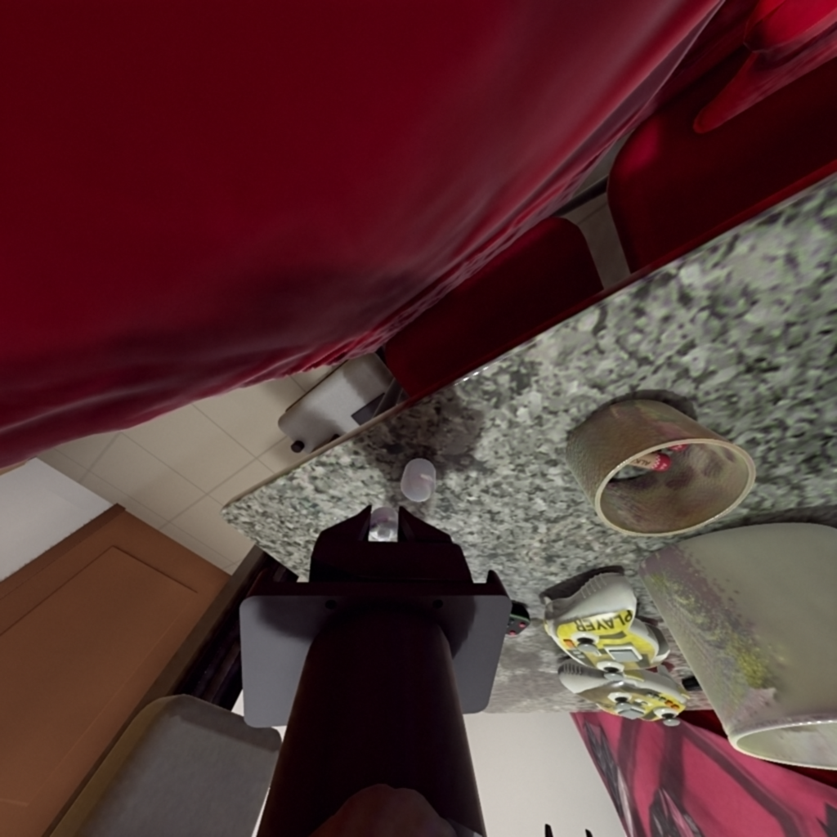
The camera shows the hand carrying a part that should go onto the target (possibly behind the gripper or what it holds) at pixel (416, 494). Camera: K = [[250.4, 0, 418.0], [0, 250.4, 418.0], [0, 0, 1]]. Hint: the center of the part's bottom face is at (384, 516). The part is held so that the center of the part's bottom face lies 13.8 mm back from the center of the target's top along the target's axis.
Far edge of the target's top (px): (414, 501)
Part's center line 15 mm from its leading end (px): (383, 532)
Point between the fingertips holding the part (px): (384, 512)
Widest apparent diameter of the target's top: 21 px
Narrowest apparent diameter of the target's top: 15 px
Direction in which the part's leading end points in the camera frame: [-0.09, -0.42, 0.91]
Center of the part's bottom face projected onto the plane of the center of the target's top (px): (388, 503)
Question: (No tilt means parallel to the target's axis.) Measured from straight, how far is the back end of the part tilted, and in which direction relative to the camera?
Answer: 7°, toward the camera
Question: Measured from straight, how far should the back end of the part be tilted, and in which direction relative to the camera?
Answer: 7°, away from the camera
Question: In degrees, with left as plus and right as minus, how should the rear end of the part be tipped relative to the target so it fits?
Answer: +10°
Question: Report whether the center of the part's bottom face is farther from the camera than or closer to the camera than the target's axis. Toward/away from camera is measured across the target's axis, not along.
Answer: Farther
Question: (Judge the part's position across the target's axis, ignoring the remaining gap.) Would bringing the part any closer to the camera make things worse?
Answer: No
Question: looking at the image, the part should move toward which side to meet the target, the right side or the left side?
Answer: the right side
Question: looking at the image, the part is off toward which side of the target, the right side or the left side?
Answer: the left side
